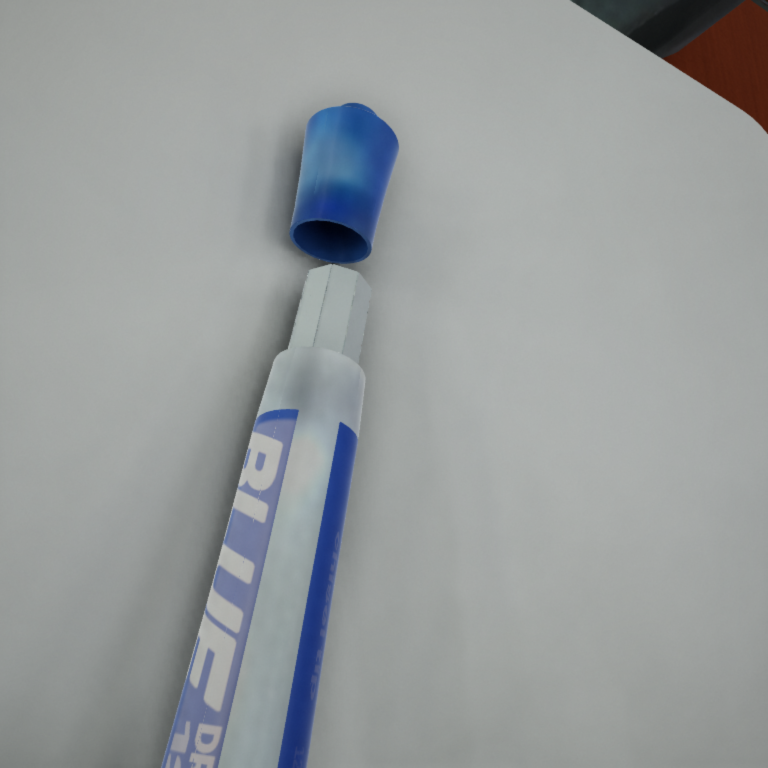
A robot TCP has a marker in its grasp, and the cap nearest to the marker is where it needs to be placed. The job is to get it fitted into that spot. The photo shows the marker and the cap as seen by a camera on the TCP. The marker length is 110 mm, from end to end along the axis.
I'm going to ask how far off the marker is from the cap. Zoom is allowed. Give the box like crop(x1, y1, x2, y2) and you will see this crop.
crop(170, 160, 500, 490)
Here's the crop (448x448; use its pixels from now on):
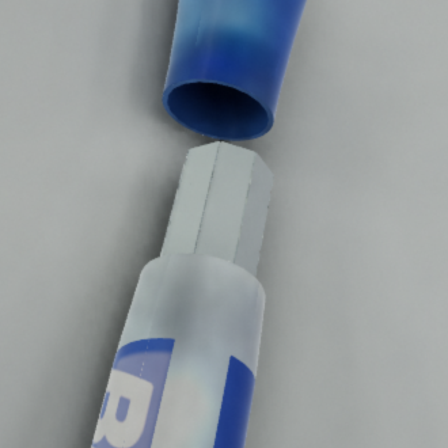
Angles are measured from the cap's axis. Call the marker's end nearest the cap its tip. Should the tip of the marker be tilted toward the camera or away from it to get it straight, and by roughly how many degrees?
Toward the camera, 13°
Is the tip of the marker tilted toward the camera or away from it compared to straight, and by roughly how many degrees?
Away from the camera, 13°
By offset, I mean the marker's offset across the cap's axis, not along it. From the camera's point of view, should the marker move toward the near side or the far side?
Toward the near side.
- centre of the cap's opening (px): [217, 111]
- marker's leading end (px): [227, 173]
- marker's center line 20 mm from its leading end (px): [201, 296]
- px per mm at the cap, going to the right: 7.3
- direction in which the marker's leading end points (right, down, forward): [0.13, -0.85, 0.50]
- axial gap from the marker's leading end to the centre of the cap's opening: 8.1 mm
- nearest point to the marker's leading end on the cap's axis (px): [206, 163]
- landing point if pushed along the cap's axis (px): [238, 122]
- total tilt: 13 degrees
